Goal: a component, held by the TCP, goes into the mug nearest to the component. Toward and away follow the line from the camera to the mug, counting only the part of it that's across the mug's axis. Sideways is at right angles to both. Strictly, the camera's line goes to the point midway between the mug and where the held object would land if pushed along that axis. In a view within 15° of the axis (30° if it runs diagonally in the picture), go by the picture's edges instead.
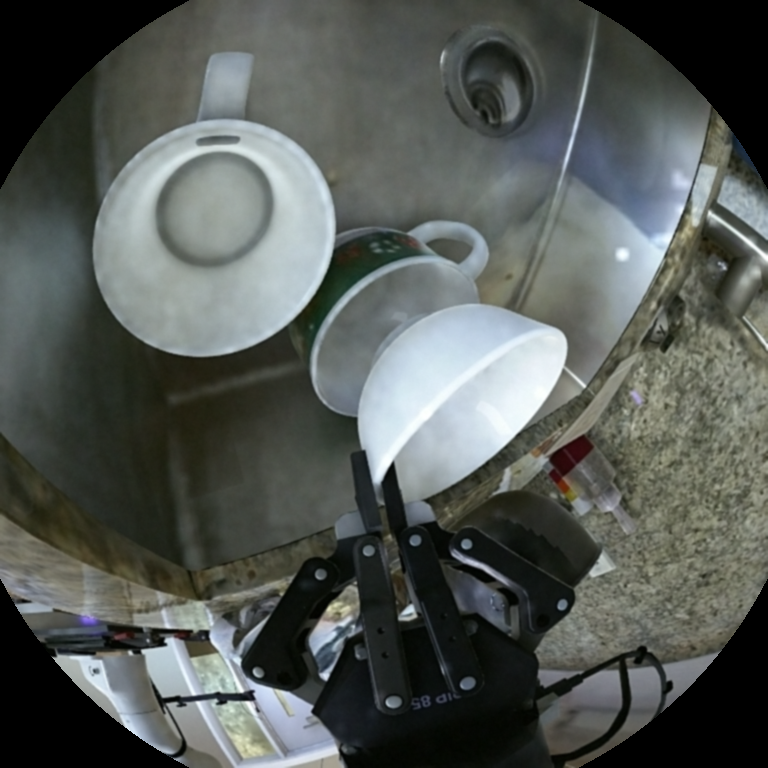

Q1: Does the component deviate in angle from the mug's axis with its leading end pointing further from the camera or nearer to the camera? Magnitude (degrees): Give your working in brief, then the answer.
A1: If it were straight, the component would be seen about 55° from end-on
It's seen about 54° from end-on
Its tail end leans 55 - 54 = 1° nearer to the camera, so its leading end points further from the camera
Final answer: 1° further

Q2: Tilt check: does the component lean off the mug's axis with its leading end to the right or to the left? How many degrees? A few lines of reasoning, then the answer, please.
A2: Leading end at (415, 355)
50 mm back along its center line: (466, 412)
If it were straight, that would be at (465, 413)
The difference has a component of 1.5 px to the right
At about 1.88 px/mm, that's 1.5 / 1.88 = 0.8 mm
Its tail end leans asin(0.8 / 50) = 1° that way, so its leading end points to the left
Final answer: 1° left

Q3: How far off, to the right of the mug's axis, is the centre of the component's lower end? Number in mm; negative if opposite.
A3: 1.6

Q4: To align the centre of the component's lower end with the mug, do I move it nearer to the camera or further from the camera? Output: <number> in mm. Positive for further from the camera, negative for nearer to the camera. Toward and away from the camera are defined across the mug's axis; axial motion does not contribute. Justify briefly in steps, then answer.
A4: Leading end at (415, 355), mug at (406, 349)
Gap along the axis ≈ 3.3 mm
Pushed straight in, it lands at (412, 352)
Its miss has a component of 5.8 px further from the camera
Scale that way ≈ 0.98 px/mm
Offset = 5.8 / 0.98 = 5.9 mm
Final answer: -5.9

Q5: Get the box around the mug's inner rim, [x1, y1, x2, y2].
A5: [317, 263, 477, 414]

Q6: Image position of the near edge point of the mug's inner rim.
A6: (356, 294)

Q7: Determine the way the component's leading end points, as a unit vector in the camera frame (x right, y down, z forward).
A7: [-0.49, -0.65, 0.58]
